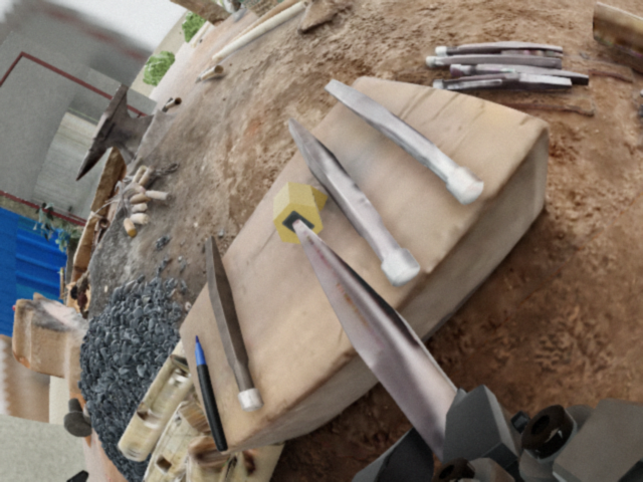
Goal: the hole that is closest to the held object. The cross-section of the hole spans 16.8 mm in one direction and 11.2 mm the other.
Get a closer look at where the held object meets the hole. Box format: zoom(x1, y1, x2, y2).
zoom(230, 160, 380, 310)
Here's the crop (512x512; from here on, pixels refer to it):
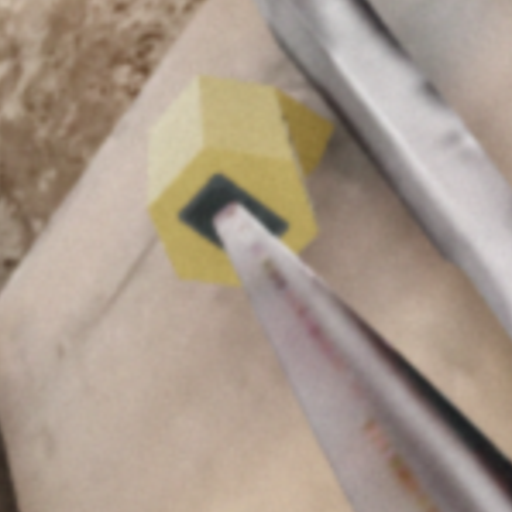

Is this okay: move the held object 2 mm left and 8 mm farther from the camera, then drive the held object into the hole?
Not yet. Swing the held object's rear end 16.1 deg left and 2.7 deg closer to the camera, pivoting on its leading end. Roll it 9.4 deg counterclockwise, as seen from its rear end. Then make that move, and push it straight in.

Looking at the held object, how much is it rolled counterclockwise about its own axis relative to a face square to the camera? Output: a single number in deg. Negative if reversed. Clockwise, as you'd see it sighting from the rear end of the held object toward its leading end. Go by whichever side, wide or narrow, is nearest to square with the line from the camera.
8.2
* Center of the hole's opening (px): x=234, y=221
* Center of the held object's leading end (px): x=246, y=231
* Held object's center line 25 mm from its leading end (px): x=302, y=307
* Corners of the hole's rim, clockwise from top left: x=220, y=177, x=284, y=225, x=247, y=263, x=183, y=217
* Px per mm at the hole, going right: 5.1
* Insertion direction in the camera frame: [-0.13, -0.53, 0.84]
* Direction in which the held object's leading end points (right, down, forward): [-0.40, -0.51, 0.76]
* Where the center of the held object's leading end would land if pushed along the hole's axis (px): x=238, y=183
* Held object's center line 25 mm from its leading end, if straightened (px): x=257, y=311
